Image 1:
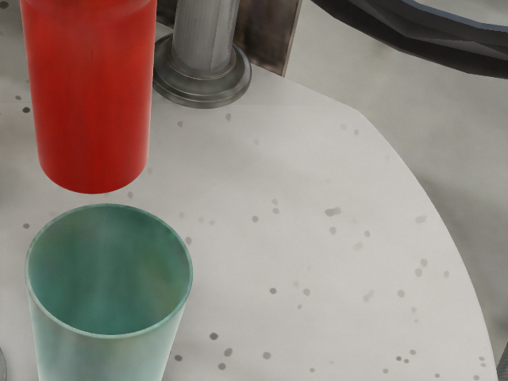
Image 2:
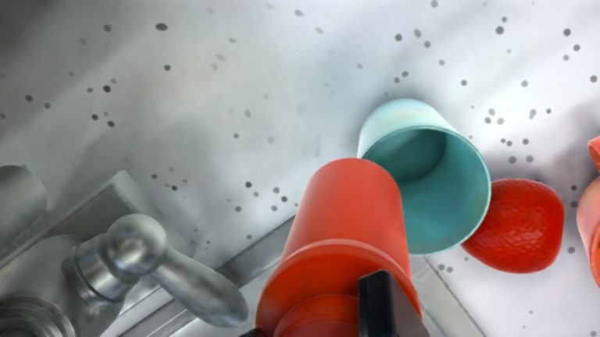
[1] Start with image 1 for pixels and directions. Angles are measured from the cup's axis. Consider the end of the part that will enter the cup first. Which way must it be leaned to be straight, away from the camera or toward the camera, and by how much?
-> Away from the camera, 2°
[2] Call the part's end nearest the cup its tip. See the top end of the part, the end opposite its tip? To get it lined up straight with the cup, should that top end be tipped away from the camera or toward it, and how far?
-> Toward the camera, 2 degrees.
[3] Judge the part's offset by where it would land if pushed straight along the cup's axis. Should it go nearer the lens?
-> Yes
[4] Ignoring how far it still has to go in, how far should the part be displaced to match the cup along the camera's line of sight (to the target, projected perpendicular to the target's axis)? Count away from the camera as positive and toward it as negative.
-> -23 mm
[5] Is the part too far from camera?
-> Yes
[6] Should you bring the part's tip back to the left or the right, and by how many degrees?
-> The left, 4°
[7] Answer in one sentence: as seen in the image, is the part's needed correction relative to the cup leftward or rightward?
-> Its needed correction is rightward.
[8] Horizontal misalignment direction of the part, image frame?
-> left
